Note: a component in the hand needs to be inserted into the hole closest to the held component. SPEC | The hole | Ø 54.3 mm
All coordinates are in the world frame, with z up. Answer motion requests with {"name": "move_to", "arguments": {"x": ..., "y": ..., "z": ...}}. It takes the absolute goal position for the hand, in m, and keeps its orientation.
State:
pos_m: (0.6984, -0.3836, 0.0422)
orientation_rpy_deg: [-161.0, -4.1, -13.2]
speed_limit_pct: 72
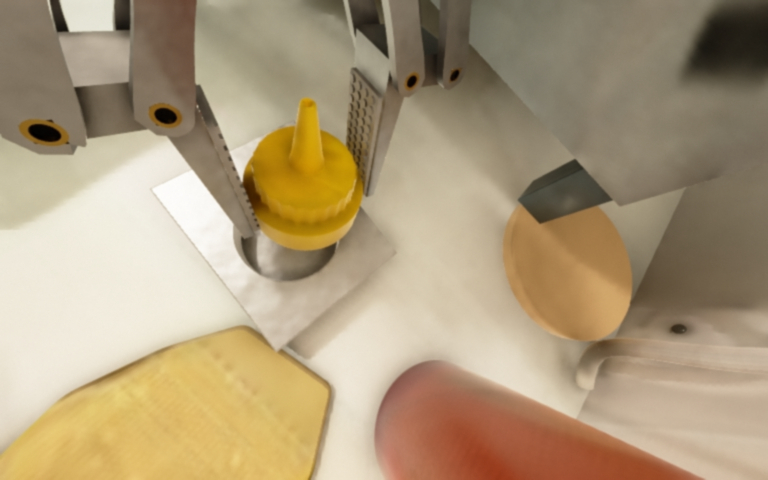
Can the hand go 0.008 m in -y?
{"name": "move_to", "arguments": {"x": 0.6984, "y": -0.3916, "z": 0.0422}}
